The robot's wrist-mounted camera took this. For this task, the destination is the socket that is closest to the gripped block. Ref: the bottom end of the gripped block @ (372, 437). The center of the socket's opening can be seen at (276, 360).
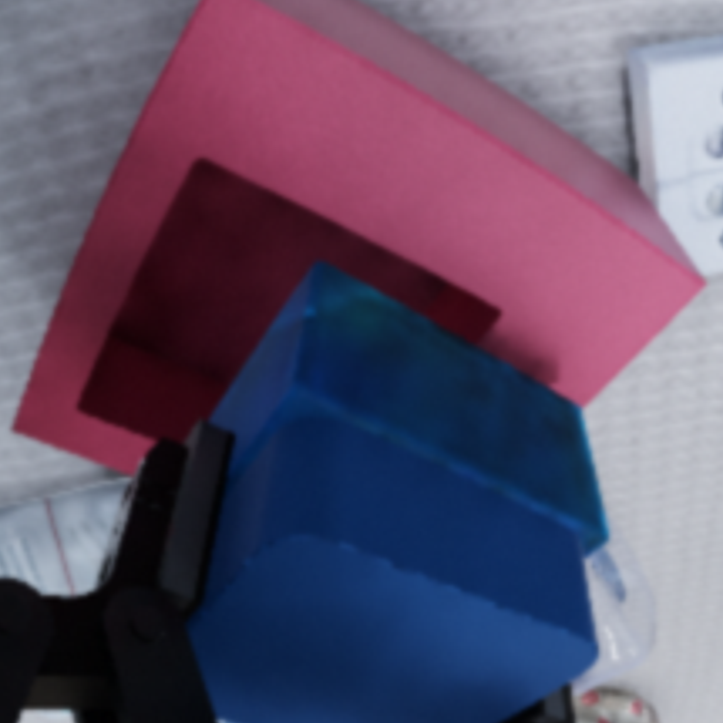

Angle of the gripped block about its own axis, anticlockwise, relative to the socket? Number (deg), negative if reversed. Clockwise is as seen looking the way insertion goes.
0
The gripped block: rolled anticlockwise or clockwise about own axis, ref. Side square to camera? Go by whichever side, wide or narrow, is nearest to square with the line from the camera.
clockwise
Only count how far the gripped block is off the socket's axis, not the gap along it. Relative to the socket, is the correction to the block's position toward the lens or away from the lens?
Toward the lens
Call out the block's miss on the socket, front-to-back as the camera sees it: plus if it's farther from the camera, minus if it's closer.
+16.0 mm
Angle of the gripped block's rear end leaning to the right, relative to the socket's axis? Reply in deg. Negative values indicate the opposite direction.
-5
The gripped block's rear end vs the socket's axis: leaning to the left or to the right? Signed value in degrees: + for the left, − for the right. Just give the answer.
5
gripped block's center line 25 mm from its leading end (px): (368, 527)
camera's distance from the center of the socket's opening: 16.4 cm
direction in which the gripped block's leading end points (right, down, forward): [-0.01, -0.71, 0.71]
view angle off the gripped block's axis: 44 deg
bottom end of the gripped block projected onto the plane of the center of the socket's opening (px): (371, 415)
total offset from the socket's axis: 25.7 mm
